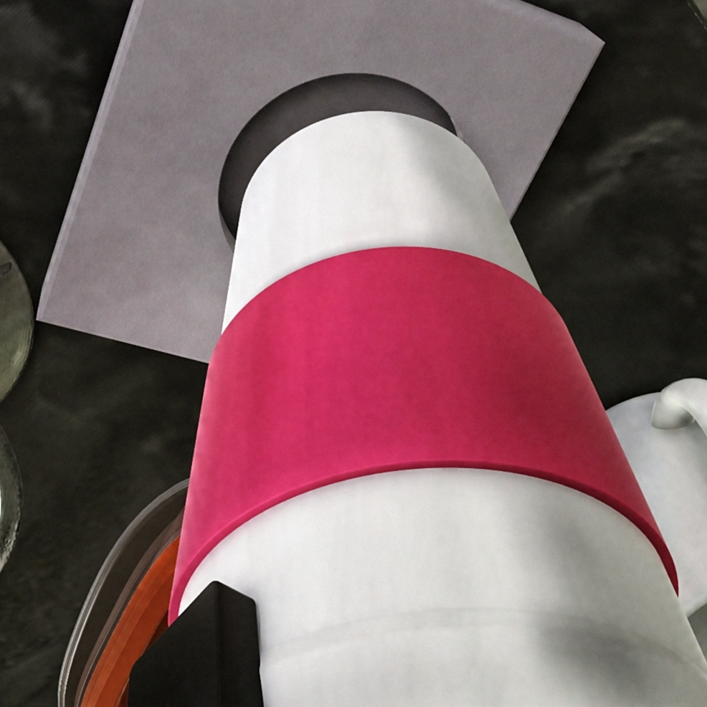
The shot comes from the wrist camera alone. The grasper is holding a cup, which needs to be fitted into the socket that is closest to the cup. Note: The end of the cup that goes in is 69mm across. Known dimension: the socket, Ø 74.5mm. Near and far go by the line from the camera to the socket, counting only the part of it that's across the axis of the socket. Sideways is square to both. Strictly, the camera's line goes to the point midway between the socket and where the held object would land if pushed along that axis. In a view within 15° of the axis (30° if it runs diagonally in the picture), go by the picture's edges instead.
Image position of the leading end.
[367, 219]
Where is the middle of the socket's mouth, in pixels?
[346, 196]
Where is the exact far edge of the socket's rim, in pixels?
[386, 296]
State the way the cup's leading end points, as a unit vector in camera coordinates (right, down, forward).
[-0.01, -0.60, 0.80]
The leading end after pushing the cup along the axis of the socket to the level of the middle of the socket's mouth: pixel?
[351, 180]
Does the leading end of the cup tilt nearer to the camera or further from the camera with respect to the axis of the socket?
Nearer
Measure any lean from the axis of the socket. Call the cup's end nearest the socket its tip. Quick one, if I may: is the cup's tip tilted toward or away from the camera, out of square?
Toward
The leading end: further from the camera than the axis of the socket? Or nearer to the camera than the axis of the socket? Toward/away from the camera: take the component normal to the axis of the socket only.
Nearer
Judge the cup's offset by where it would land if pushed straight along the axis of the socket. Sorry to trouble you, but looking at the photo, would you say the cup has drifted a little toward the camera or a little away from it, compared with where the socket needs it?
toward
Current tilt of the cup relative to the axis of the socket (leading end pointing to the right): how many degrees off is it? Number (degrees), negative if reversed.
8
